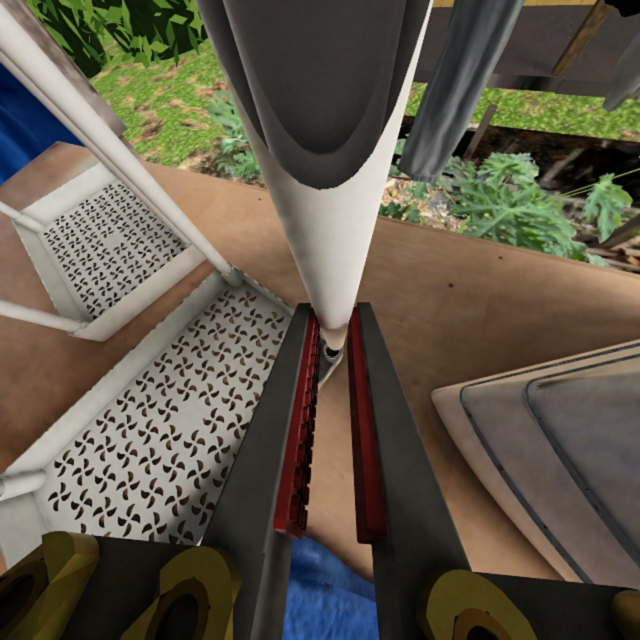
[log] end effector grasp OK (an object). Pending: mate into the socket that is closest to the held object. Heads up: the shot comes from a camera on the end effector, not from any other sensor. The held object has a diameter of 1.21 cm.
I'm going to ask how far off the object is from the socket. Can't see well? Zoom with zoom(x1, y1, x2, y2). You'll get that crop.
zoom(280, 290, 380, 390)
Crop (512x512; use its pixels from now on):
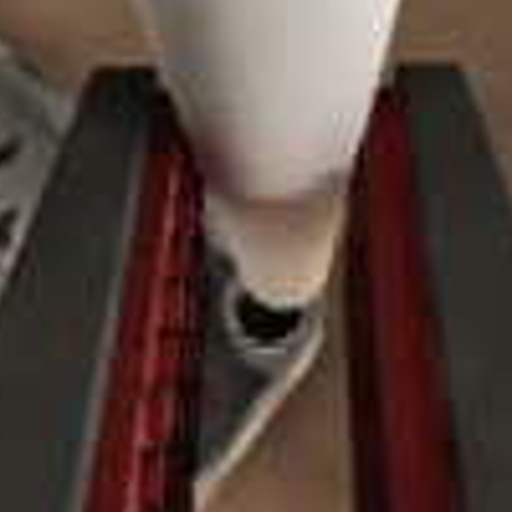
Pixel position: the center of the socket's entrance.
(266, 305)
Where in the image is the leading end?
(283, 265)
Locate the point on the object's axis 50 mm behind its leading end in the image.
(279, 193)
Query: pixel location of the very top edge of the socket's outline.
(265, 270)
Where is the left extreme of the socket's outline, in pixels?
(230, 306)
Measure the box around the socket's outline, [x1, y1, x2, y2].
[230, 270, 302, 341]
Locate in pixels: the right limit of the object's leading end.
(327, 264)
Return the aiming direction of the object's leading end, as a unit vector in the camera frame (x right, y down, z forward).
[0.08, 0.24, 0.97]
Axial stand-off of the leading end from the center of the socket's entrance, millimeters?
Unclear from nearly end-on: probably 31 to 50 mm. A side view would help.
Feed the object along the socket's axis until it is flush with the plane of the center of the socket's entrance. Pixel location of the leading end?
(290, 315)
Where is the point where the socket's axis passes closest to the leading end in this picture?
(254, 254)
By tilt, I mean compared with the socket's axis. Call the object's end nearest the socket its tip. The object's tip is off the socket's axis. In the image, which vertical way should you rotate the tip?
Down
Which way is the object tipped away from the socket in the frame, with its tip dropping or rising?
rising
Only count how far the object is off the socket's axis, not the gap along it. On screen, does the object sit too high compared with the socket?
No
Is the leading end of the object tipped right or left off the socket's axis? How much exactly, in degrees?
left, 1°
